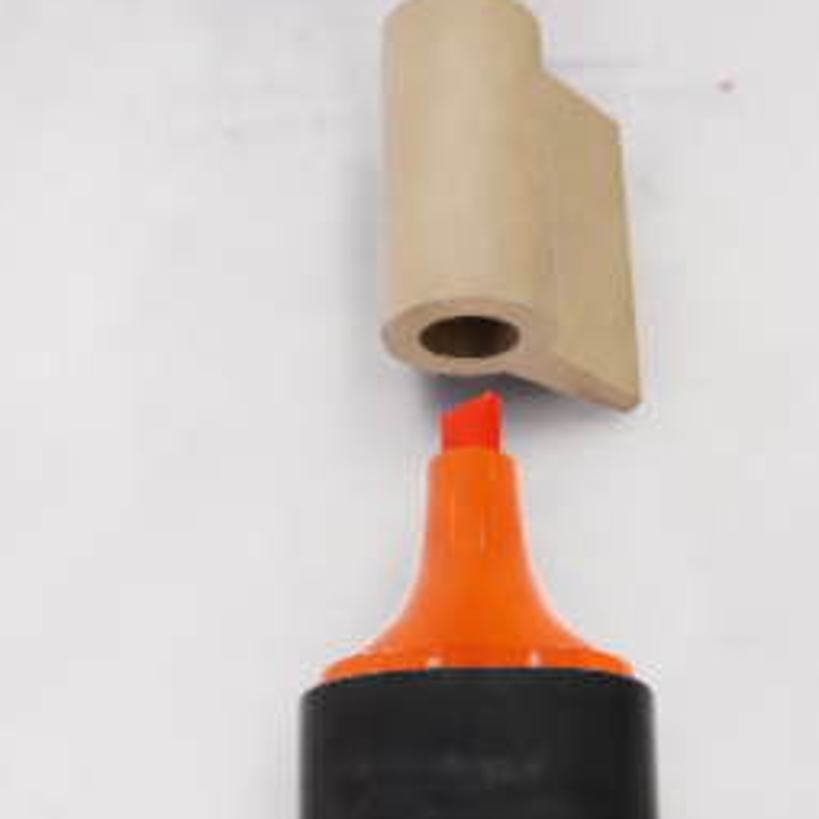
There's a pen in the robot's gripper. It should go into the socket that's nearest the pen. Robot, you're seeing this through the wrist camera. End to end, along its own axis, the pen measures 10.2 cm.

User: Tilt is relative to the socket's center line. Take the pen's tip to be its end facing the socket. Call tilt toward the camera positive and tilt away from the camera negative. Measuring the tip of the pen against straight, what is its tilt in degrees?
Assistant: -6°
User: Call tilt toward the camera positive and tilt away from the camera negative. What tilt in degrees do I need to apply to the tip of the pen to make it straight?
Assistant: +6°
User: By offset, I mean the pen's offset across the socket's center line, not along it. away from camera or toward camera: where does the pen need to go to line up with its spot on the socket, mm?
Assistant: away from camera, 6.4 mm
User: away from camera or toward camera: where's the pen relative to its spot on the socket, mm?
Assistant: toward camera, 6.4 mm
